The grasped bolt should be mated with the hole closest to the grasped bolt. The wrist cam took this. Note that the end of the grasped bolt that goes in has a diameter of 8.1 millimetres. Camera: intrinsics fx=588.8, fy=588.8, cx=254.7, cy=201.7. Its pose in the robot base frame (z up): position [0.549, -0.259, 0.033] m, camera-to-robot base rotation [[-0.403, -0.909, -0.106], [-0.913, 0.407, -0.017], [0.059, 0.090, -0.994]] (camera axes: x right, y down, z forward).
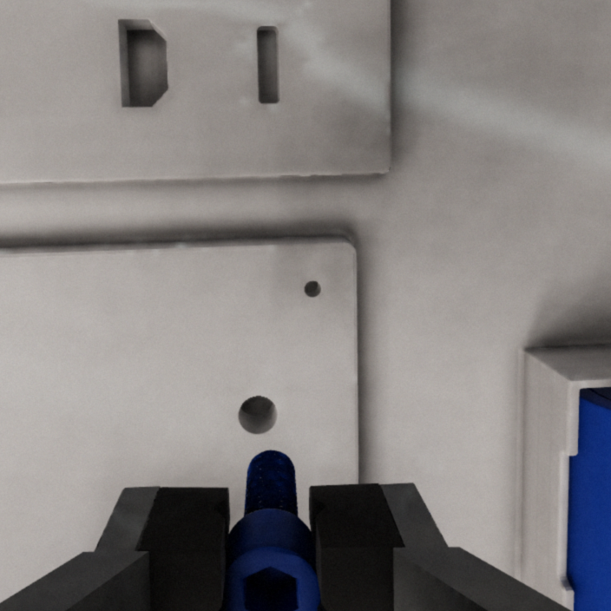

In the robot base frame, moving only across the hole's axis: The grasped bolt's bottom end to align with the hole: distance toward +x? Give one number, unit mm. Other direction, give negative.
-5.8
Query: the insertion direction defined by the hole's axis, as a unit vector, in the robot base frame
[0.00, 0.00, -1.00]
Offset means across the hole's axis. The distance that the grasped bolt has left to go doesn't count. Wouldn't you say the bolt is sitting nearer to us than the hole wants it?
Yes
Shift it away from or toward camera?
Away
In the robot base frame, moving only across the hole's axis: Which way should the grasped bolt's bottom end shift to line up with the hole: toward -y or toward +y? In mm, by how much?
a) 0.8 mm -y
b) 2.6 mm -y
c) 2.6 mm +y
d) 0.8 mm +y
c
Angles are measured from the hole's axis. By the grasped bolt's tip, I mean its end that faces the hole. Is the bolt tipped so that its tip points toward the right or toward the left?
Its tip points toward the right.
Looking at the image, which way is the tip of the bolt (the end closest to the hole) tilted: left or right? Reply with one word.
right
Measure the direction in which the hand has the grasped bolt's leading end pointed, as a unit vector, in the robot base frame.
[-0.04, -0.08, -1.00]
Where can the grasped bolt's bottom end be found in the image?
[271, 470]
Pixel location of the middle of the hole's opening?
[258, 415]
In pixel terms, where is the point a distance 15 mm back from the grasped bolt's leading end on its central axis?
[271, 526]
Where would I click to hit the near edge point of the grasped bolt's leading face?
[267, 448]
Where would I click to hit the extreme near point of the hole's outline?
[255, 396]
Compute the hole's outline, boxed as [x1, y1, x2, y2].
[238, 396, 277, 433]
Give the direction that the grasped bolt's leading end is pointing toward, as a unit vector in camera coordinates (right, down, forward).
[0.03, -0.09, 1.00]
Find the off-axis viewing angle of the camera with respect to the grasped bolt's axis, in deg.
29
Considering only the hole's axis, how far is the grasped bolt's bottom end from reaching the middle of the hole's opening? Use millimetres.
34.9 mm
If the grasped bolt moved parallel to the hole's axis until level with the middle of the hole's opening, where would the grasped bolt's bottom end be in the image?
[258, 388]
